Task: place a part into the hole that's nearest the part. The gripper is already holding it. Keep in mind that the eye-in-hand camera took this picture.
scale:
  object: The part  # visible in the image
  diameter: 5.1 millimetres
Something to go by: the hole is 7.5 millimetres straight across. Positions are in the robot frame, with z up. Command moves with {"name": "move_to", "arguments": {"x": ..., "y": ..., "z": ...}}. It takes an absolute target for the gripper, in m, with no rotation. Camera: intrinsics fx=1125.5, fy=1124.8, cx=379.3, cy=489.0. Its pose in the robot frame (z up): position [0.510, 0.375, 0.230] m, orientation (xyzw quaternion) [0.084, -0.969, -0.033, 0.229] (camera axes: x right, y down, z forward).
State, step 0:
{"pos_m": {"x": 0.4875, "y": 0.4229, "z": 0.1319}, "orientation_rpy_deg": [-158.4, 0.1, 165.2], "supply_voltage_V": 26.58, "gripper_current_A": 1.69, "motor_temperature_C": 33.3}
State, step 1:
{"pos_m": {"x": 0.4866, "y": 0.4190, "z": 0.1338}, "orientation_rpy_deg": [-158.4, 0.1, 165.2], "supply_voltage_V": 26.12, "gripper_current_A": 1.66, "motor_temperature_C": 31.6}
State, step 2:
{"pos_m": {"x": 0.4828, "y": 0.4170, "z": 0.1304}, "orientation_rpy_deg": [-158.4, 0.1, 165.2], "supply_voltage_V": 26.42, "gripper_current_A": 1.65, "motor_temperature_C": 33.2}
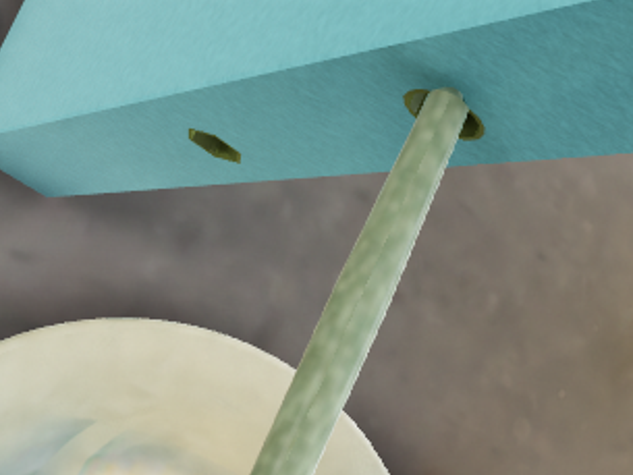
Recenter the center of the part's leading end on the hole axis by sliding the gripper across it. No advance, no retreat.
{"name": "move_to", "arguments": {"x": 0.4806, "y": 0.4176, "z": 0.1248}}
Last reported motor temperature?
33.2 C
